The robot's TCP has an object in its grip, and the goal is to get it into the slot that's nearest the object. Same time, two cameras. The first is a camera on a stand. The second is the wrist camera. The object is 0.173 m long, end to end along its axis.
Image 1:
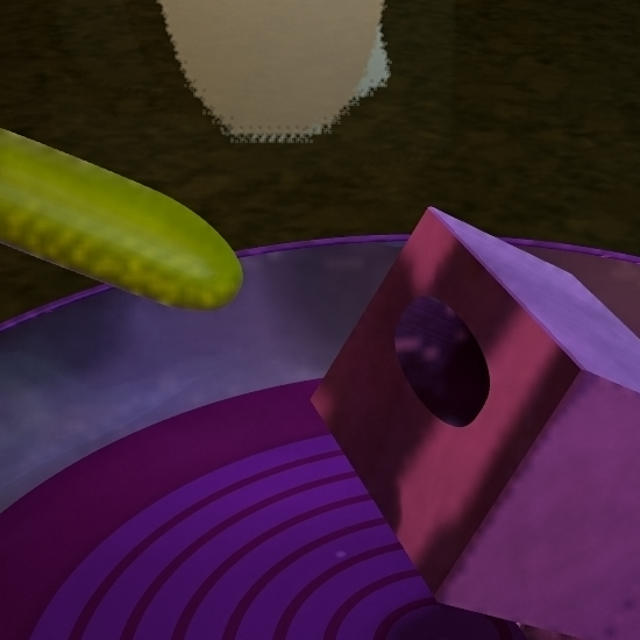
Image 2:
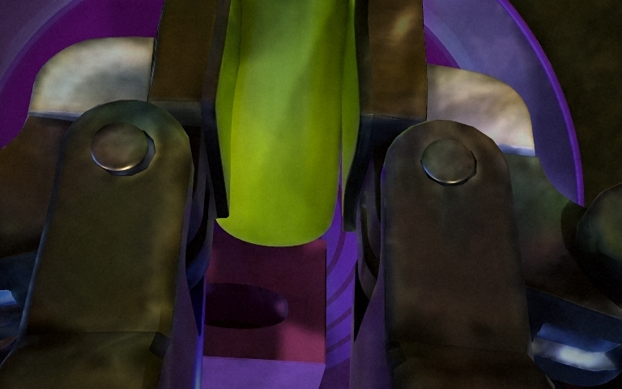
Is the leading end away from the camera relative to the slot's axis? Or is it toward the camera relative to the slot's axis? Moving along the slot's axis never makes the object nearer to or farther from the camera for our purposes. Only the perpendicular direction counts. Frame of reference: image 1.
Away
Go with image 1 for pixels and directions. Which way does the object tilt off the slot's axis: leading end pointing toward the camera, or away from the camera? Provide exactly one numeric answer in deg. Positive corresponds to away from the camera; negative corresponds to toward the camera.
0
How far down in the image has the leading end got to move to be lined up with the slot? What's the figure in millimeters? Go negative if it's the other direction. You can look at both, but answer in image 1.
0
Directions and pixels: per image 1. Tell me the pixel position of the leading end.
(234, 274)
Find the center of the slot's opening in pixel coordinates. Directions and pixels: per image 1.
(440, 358)
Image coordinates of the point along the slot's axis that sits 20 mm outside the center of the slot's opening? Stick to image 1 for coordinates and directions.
(309, 307)
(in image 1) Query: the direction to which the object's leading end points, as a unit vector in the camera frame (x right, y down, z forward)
[0.70, 0.32, 0.64]
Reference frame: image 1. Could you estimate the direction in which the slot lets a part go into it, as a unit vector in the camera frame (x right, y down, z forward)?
[0.70, 0.32, 0.63]
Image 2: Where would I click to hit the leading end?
(271, 239)
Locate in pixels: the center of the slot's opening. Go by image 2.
(233, 305)
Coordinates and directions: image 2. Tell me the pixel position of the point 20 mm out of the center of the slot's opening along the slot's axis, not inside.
(234, 262)
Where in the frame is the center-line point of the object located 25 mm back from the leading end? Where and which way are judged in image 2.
(278, 164)
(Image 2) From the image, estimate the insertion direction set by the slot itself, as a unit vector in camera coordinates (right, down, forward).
[-0.10, 0.57, 0.81]
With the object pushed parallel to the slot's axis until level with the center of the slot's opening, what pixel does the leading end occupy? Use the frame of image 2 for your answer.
(264, 299)
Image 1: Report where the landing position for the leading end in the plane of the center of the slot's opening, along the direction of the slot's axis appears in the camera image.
(411, 344)
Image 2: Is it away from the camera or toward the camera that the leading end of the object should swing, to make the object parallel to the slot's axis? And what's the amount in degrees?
0°
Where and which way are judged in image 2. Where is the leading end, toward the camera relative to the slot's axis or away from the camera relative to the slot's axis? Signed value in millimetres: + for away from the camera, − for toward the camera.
+2
